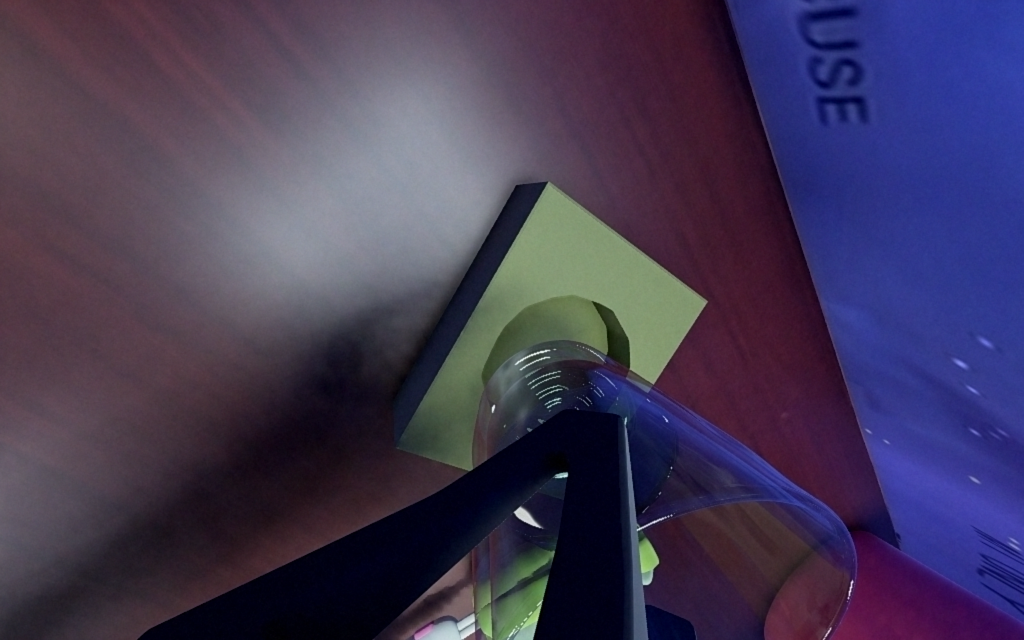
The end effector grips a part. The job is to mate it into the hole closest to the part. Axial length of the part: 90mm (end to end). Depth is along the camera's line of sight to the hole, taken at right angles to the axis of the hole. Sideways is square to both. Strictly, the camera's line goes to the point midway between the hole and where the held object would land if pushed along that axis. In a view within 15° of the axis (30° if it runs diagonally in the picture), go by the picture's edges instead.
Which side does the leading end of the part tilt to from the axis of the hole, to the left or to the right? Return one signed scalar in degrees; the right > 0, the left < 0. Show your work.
Leading end at (550, 405)
50 mm back along its center line: (600, 498)
If it were straight, that would be at (617, 489)
The difference has a component of 18.3 px to the left
At about 3.37 px/mm, that's 18.3 / 3.37 = 5.4 mm
Its tail end leans asin(5.4 / 50) = 6° that way, so its leading end points to the right
Answer: 6

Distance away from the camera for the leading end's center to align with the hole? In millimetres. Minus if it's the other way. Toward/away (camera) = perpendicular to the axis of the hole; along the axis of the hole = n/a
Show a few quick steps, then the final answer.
Leading end at (550, 405), hole at (560, 371)
Gap along the axis ≈ 6.6 mm
Pushed straight in, it lands at (544, 398)
Its miss has a component of 9.2 px further from the camera
Scale that way ≈ 1.9 px/mm
Offset = 9.2 / 1.9 = 4.8 mm
Answer: -4.8

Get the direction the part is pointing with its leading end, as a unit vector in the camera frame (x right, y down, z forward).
[-0.20, -0.34, 0.92]

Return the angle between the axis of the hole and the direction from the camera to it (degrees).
36 deg
